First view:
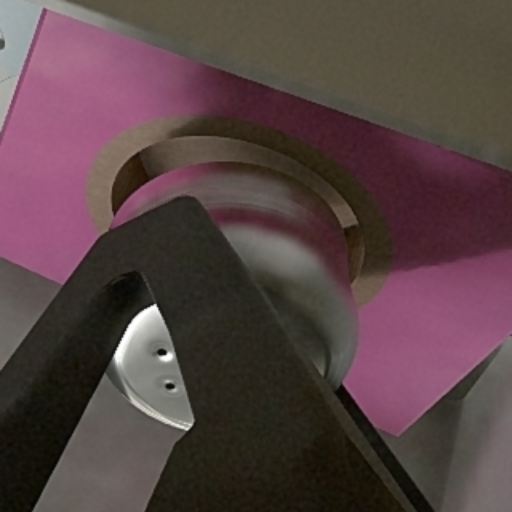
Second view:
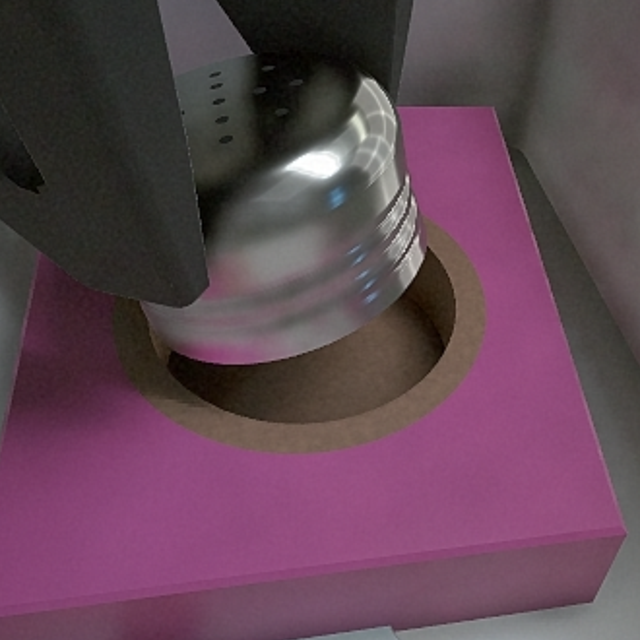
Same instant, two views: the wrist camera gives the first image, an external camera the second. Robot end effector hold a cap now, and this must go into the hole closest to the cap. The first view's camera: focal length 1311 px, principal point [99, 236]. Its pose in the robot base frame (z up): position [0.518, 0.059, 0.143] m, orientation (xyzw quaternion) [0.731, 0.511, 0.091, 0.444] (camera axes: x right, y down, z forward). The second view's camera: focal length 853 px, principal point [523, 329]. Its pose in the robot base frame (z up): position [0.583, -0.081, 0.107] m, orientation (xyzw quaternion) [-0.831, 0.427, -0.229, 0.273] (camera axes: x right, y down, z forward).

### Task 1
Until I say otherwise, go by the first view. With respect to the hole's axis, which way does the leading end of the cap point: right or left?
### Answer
Left

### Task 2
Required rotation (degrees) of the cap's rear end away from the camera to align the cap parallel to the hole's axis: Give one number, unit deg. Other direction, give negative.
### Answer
14

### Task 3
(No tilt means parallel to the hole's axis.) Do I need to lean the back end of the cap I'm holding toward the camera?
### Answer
No.

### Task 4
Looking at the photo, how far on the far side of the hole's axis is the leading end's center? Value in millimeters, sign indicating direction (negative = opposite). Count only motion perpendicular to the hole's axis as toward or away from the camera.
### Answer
-1.9

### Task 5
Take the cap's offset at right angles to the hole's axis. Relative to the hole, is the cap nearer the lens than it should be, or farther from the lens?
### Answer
Nearer
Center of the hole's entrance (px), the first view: [234, 229]
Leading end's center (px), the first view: [225, 257]
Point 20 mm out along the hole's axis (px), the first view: [195, 340]
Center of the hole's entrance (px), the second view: [307, 300]
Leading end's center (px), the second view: [289, 264]
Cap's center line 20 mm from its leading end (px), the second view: [225, 113]
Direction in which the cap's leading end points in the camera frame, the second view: [0.15, 0.73, 0.67]
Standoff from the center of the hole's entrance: 6.7 mm
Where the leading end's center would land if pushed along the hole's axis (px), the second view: [292, 302]
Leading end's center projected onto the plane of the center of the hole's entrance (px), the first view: [237, 222]

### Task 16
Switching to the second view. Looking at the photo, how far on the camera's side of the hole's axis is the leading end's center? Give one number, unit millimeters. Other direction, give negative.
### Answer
0.2
